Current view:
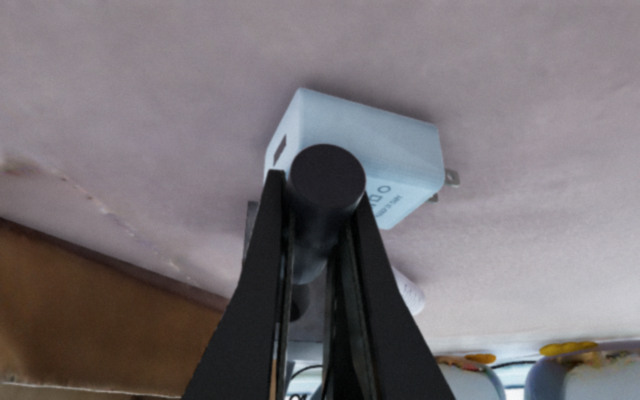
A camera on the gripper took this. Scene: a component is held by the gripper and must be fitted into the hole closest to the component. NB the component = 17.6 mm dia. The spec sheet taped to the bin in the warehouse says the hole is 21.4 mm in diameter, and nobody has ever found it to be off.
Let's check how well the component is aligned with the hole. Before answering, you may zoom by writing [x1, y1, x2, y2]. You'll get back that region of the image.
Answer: [150, 120, 420, 390]
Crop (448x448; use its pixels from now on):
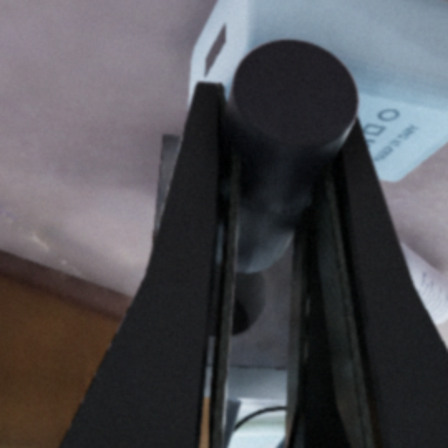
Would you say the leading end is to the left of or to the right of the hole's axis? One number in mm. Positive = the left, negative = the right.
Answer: -0.3
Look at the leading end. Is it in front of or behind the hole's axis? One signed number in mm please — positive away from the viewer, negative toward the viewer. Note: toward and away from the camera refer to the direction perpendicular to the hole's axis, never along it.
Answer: 1.7
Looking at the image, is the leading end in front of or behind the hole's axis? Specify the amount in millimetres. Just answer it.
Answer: Behind, 1.7 mm
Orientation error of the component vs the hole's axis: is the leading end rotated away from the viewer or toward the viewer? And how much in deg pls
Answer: Toward, 1°
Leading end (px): (243, 230)
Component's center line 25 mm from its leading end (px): (265, 173)
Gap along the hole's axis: 34.7 mm
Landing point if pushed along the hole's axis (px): (224, 284)
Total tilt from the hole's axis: 1°
